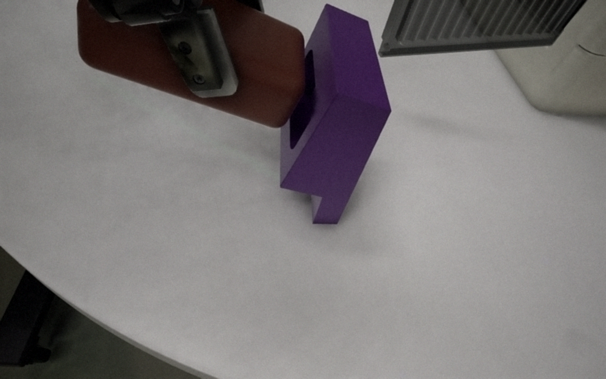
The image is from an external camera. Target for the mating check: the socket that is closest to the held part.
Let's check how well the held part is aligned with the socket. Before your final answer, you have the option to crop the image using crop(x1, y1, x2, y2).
crop(100, 0, 380, 280)
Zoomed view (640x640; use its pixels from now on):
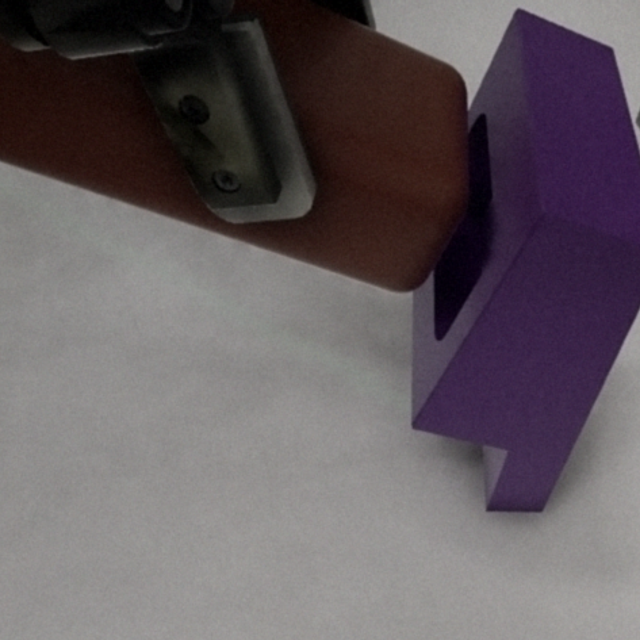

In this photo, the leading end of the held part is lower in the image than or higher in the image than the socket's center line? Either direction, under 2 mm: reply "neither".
higher

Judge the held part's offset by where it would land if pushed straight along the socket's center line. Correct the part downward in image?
Yes

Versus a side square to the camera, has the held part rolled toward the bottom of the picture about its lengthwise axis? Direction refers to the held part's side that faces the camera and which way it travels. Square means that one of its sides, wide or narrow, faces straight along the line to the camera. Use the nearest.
yes

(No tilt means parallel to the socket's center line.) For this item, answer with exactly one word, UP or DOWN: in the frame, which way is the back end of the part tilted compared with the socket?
UP

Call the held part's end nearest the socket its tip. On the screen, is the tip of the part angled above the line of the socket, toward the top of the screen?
No
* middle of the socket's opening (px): [460, 225]
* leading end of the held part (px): [448, 187]
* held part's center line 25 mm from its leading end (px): [348, 148]
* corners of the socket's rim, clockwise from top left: [484, 99], [496, 248], [434, 354], [432, 207]
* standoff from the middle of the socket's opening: 7 mm
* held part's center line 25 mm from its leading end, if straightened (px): [347, 153]
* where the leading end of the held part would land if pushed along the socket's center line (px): [473, 195]
